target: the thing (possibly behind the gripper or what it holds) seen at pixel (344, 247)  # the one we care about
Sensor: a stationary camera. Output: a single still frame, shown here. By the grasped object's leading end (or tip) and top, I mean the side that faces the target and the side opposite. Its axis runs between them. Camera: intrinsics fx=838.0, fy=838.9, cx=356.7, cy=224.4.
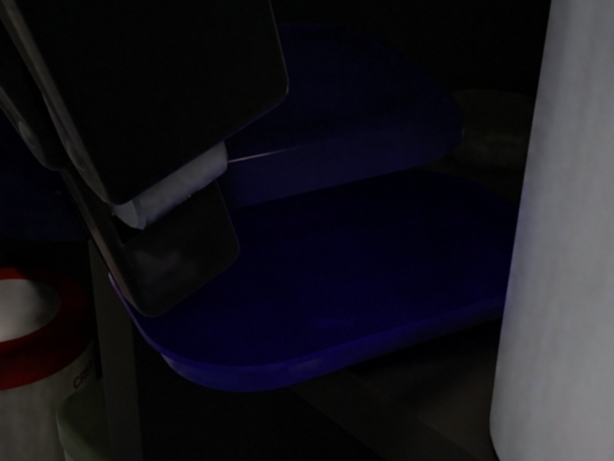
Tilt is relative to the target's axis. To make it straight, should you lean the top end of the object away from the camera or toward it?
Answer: away
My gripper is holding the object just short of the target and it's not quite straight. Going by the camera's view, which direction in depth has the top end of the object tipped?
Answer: Toward the camera
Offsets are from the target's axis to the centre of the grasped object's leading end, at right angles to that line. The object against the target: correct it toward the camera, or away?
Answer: away
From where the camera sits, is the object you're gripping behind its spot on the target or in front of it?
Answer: In front
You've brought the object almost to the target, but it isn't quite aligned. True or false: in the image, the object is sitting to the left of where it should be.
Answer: True
